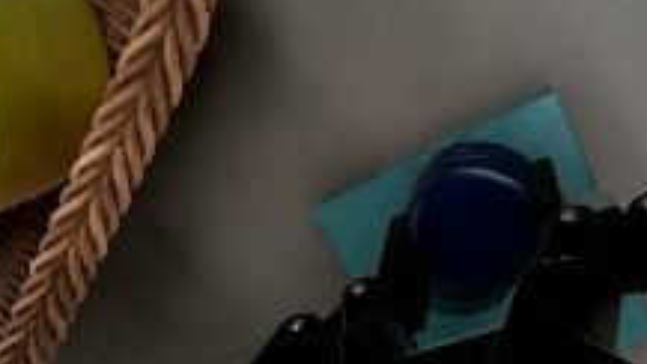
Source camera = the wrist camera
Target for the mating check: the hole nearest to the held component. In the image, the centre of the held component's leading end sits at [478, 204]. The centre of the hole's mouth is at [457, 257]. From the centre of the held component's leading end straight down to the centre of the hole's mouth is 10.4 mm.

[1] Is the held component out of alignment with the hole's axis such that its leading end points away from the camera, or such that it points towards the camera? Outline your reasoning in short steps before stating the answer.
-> If it were straight, the held component would be seen about 17° from end-on
It's seen about 29° from end-on
Its back end leans 29 - 17 = 12° away from the camera, so its leading end points towards the camera
So: Towards
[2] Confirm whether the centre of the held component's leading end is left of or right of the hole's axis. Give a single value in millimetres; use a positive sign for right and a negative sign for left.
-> 5.5
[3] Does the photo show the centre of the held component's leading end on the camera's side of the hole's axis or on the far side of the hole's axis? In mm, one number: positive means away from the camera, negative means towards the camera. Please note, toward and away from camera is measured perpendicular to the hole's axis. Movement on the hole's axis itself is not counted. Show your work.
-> Leading end at [478, 204], hole at [457, 257]
Gap along the axis ≈ 10.4 mm
Pushed straight in, it lands at [478, 195]
Its miss has a component of 63.6 px towards the camera
Scale that way ≈ 2.7 px/mm
Offset = 63.6 / 2.7 = 23.6 mm
So: -23.6
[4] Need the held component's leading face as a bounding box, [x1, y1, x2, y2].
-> [409, 140, 548, 262]
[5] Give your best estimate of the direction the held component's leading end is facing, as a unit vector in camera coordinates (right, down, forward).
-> [0.08, -0.53, 0.85]
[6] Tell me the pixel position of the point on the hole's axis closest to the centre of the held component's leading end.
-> [456, 269]
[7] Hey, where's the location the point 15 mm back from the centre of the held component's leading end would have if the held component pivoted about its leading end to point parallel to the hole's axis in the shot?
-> [477, 219]
